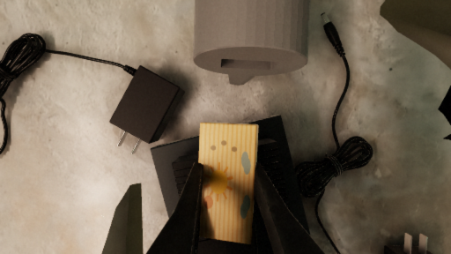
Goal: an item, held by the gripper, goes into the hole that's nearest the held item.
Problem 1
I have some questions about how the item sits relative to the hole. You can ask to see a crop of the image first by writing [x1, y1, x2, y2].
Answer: [80, 0, 330, 250]
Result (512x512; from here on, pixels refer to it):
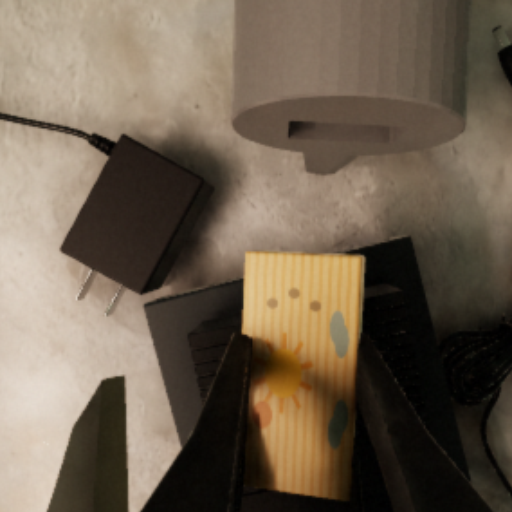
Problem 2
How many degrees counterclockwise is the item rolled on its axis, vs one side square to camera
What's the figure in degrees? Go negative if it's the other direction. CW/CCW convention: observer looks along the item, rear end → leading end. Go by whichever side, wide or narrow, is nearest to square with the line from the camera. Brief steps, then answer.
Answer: Across its leading end, its midline runs from x=254, y=250 to x=363, y=255
Square to the camera, that would run from x=252, y=250 to x=363, y=255
So it's rolled about 10° counterclockwise
So: 10
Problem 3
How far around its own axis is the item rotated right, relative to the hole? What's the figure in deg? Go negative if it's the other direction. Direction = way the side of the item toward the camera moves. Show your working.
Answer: Across its leading end, its midline runs from x=254, y=250 to x=363, y=255
Matched to the hole, that would run from x=252, y=250 to x=362, y=255
So it's rolled about 14° left
So: -14
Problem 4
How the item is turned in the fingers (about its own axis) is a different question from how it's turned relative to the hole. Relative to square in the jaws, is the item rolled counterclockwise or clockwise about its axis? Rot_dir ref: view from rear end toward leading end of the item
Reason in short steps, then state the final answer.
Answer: Across its leading end, its midline runs from x=254, y=250 to x=363, y=255
Square in the fingers, that would run from x=252, y=250 to x=362, y=255
So it's rolled about 15° counterclockwise
So: counterclockwise
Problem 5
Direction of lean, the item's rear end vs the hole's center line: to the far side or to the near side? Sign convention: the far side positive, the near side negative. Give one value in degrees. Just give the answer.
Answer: 0
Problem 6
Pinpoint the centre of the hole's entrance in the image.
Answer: x=344, y=133
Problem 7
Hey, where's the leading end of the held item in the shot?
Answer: x=307, y=253
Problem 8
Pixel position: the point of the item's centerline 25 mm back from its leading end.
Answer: x=303, y=350
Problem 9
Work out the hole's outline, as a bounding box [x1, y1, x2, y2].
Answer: [287, 120, 410, 143]
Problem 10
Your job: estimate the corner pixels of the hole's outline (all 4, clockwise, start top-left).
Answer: x=289, y=120, x=410, y=127, x=391, y=143, x=287, y=138
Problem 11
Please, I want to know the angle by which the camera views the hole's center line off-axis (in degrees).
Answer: 76 degrees
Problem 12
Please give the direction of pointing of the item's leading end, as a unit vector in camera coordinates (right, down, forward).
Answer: [0.04, -1.00, -0.03]
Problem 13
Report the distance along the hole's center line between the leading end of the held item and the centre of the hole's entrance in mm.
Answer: 31.7 mm
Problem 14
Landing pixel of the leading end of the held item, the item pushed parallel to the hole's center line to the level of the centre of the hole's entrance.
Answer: x=312, y=127
